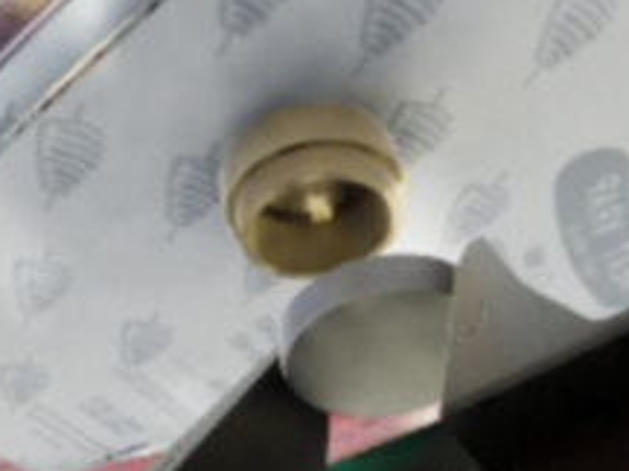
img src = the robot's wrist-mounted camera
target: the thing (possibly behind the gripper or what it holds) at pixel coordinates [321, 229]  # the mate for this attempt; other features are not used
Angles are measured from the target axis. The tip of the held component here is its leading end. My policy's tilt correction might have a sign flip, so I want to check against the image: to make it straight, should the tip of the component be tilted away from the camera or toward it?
The tip should be tilted toward the camera.

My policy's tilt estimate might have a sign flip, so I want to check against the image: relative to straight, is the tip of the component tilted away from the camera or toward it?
The tip is tilted away from the camera.

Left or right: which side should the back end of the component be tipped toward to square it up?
Right

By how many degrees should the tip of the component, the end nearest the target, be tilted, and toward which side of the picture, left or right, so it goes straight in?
2.4° to the left

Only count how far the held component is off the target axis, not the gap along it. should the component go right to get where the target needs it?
no
